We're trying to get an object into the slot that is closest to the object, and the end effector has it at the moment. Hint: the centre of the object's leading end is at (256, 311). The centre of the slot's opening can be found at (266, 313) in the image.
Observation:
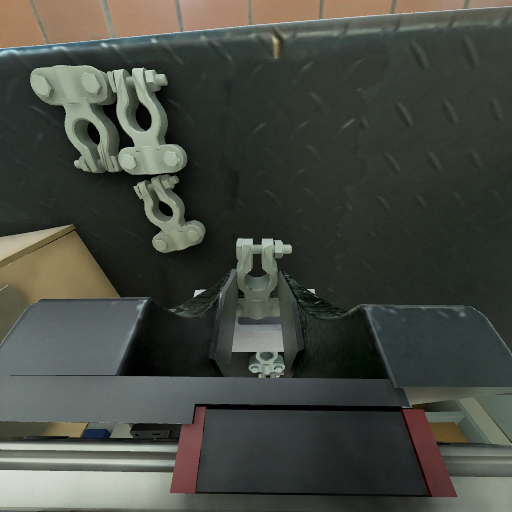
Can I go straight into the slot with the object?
Not yet. Swing the object's back end 13 degrees nearer to the camera, pivoting on its leading end. Shift the object 8 mm to the right and 1 mm further from the camera. Then push it straight in.
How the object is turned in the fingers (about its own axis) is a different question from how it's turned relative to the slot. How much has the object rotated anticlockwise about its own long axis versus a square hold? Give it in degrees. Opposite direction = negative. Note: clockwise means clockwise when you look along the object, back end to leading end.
1
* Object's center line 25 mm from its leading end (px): (257, 286)
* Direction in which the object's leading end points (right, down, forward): [0.00, 0.85, 0.53]
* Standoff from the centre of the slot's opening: 5 mm
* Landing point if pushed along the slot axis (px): (256, 314)
